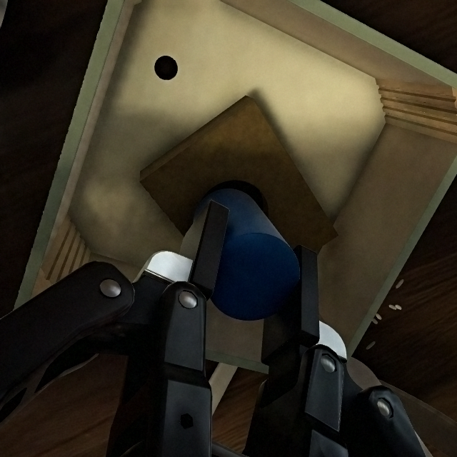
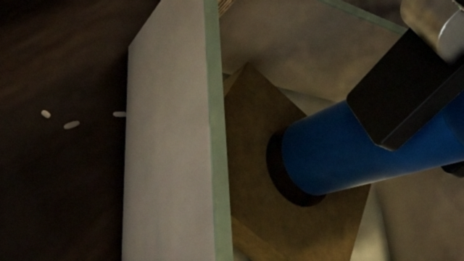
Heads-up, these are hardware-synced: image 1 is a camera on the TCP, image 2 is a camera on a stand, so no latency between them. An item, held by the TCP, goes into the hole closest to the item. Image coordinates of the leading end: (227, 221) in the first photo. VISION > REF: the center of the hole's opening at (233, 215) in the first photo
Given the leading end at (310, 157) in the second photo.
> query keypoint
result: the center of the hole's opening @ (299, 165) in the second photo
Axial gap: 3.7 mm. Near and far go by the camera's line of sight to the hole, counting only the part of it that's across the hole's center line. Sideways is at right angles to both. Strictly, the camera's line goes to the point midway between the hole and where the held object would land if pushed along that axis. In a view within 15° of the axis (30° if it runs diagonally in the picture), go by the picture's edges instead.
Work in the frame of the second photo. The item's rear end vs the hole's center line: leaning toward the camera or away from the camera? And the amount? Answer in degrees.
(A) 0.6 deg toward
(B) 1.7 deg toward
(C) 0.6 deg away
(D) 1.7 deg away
D
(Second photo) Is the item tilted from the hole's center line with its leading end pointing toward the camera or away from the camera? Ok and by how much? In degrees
1.7 deg toward
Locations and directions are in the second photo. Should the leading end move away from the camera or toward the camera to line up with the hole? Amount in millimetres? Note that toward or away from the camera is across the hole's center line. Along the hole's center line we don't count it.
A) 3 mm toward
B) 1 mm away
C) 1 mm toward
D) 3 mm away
A
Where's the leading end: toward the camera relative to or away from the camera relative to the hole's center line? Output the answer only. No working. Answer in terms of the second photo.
away
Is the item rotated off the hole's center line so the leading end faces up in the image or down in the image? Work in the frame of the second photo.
up
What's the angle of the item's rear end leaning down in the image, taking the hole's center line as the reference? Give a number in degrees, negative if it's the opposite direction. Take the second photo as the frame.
3.4
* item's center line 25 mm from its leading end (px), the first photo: (236, 241)
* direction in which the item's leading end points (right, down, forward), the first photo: [-0.14, -0.31, 0.94]
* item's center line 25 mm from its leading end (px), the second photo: (363, 139)
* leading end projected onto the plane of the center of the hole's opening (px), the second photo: (303, 160)
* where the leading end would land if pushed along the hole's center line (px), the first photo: (225, 218)
